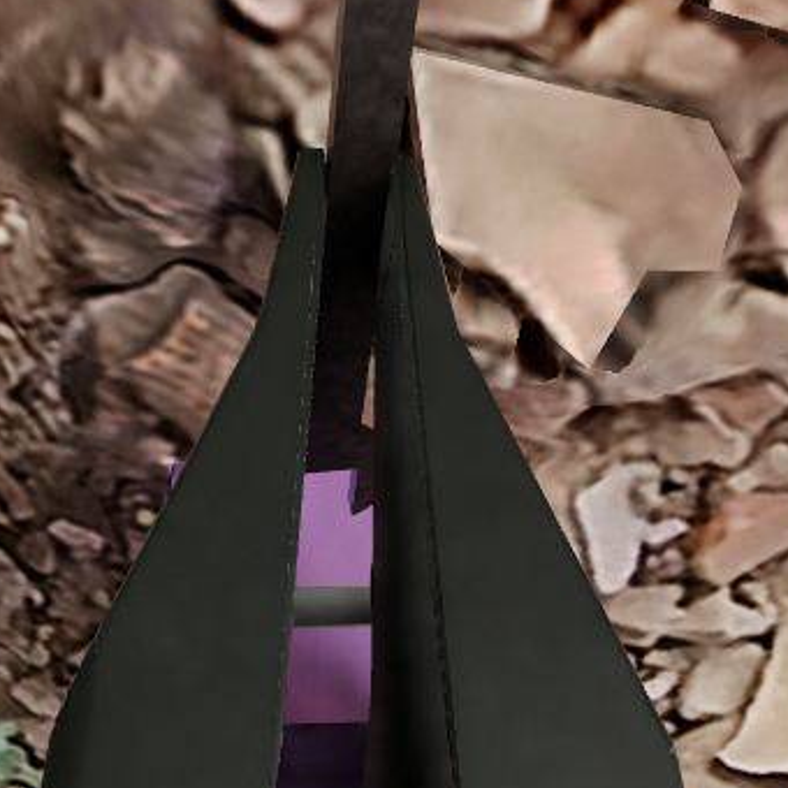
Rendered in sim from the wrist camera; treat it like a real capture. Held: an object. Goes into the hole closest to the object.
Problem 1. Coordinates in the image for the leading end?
(322, 509)
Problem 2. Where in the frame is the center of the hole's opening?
(307, 606)
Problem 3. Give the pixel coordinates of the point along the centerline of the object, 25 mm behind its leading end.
(332, 416)
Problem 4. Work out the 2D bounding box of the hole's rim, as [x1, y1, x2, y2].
[232, 587, 382, 627]
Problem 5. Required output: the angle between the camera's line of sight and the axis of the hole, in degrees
44
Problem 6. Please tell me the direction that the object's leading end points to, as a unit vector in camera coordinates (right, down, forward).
[-0.07, 0.82, 0.57]
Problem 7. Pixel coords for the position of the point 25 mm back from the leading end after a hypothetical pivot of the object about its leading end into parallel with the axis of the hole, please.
(325, 392)
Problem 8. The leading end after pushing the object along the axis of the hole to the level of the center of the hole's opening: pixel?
(319, 606)
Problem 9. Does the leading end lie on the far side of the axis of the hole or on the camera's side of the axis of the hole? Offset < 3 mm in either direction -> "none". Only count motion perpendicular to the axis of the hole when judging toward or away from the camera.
none
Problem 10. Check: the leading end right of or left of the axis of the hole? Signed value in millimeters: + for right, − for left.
2
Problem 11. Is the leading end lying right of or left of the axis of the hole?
Right
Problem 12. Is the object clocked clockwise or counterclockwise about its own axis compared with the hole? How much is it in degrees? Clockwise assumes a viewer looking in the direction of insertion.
7° counterclockwise
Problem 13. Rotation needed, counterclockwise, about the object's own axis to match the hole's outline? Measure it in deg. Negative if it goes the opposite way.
-7
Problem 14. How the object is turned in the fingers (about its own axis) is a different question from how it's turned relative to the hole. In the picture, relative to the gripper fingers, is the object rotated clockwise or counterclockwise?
It's rotated counterclockwise.
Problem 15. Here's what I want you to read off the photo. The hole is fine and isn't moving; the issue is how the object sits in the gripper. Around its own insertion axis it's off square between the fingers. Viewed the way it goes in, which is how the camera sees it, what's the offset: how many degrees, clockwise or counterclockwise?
8 degrees counterclockwise
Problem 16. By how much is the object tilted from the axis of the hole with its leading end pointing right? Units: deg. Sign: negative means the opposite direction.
-3
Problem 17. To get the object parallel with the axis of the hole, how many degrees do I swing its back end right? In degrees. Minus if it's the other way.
-3
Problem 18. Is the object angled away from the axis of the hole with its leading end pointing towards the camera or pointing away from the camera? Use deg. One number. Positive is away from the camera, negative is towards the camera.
13
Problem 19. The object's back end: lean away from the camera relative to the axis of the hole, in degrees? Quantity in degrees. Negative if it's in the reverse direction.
-13
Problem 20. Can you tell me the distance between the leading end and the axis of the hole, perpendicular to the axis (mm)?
2
